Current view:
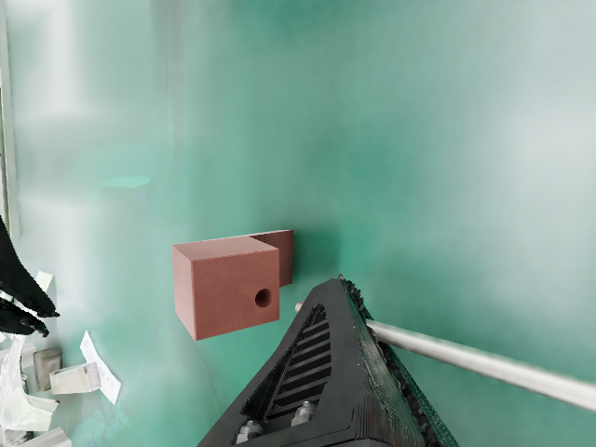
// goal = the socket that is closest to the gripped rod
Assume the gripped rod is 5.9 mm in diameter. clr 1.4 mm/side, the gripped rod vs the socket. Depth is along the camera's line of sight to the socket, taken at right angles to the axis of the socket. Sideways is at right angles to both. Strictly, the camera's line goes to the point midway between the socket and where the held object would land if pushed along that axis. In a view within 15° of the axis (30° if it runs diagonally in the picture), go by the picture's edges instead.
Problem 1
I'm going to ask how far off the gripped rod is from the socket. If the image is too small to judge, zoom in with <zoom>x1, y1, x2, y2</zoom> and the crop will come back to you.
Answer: <zoom>240, 220, 370, 350</zoom>
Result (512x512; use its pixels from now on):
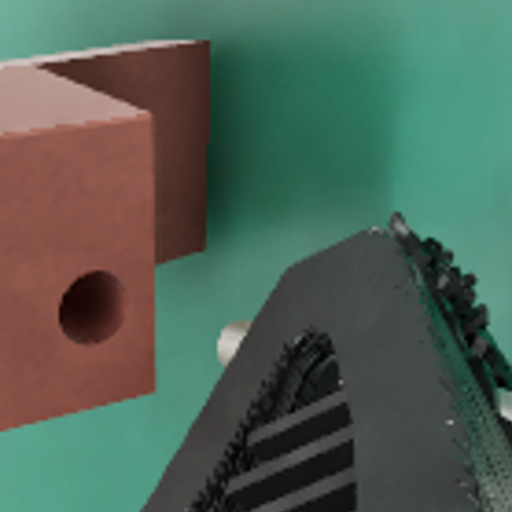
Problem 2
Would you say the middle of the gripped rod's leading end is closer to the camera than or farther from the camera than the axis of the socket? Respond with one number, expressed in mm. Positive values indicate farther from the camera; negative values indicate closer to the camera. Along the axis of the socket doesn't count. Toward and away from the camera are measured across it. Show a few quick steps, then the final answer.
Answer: Leading end at [236, 345], socket at [94, 308]
Gap along the axis ≈ 8.1 mm
Pushed straight in, it lands at [201, 322]
Its miss has a component of 98.1 px farther from the camera
Scale that way ≈ 7.05 px/mm
Offset = 98.1 / 7.05 = 13.9 mm
Answer: +13.9
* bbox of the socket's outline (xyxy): [58, 270, 128, 345]
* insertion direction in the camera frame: [-0.52, -0.13, 0.84]
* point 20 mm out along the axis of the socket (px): [179, 368]
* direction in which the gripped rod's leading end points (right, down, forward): [-0.53, 0.04, 0.85]
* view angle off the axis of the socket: 32°
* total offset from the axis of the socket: 14.9 mm
